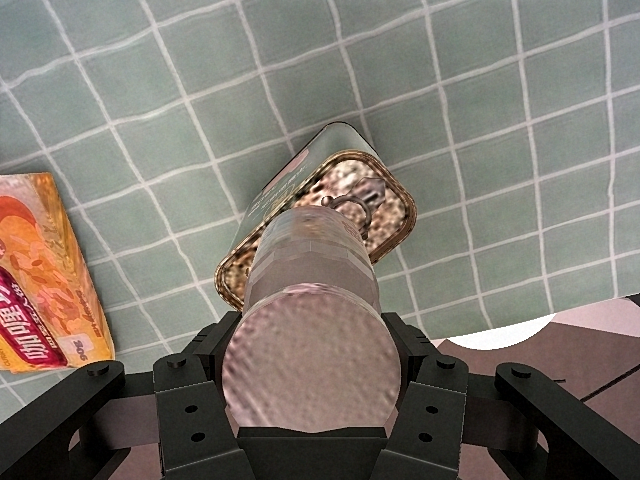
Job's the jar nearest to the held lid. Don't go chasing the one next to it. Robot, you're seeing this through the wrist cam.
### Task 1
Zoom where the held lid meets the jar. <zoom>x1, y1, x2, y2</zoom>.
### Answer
<zoom>160, 160, 480, 480</zoom>
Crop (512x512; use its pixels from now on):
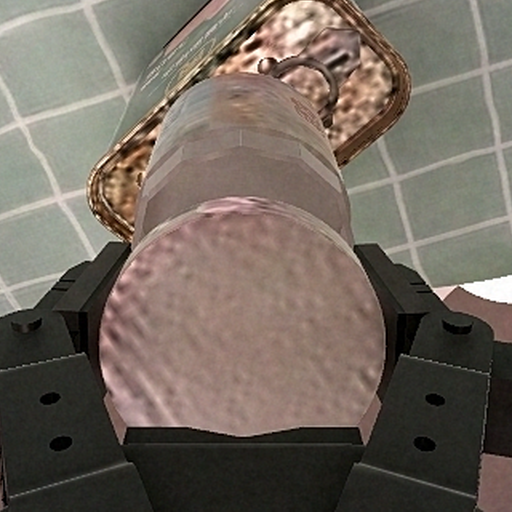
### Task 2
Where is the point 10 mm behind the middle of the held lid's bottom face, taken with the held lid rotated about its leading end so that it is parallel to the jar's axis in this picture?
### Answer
[243, 361]
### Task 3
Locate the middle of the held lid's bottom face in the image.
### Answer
[243, 324]
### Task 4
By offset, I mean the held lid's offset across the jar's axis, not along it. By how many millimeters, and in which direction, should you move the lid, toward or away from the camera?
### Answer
9.6 mm toward the camera
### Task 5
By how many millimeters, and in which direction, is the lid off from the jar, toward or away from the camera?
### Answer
9.6 mm away from the camera
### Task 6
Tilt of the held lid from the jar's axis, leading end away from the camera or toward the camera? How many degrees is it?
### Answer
16° away
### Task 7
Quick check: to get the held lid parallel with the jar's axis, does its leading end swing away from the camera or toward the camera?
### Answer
toward
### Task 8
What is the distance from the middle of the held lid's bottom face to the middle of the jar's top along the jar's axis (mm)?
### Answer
14.1
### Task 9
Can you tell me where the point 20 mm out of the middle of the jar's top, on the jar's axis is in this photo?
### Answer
[243, 307]
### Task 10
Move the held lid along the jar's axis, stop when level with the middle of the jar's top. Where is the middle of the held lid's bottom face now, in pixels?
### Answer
[242, 280]
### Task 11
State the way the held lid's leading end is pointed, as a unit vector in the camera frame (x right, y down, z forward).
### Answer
[-0.02, -0.16, 0.99]
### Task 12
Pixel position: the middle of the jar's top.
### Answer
[243, 245]
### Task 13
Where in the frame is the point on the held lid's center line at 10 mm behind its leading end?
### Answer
[243, 349]
